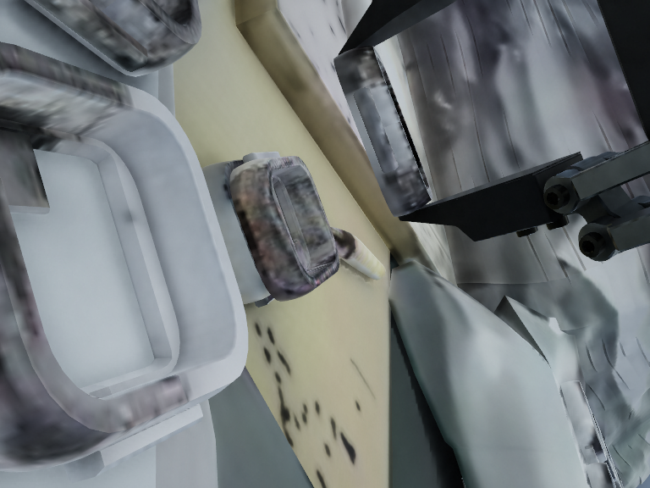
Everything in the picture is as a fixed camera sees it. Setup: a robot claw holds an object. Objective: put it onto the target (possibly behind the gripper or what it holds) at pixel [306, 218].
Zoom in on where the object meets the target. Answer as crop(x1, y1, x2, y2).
crop(110, 0, 500, 390)
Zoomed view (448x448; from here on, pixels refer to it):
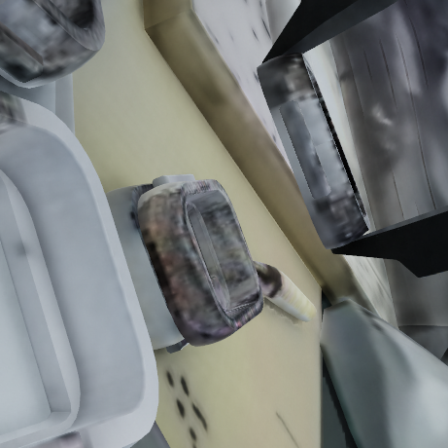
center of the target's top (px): [225, 250]
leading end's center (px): [296, 159]
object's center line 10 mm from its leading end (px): [332, 145]
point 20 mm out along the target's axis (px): [293, 226]
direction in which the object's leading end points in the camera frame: [-0.92, 0.35, 0.19]
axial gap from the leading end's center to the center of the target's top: 26.6 mm
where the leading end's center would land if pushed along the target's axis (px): [206, 194]
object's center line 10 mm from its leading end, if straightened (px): [332, 146]
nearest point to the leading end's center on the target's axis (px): [316, 217]
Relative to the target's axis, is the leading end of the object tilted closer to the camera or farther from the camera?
closer
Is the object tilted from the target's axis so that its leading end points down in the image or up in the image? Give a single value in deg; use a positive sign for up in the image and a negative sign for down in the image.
-1.1
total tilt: 5.5°
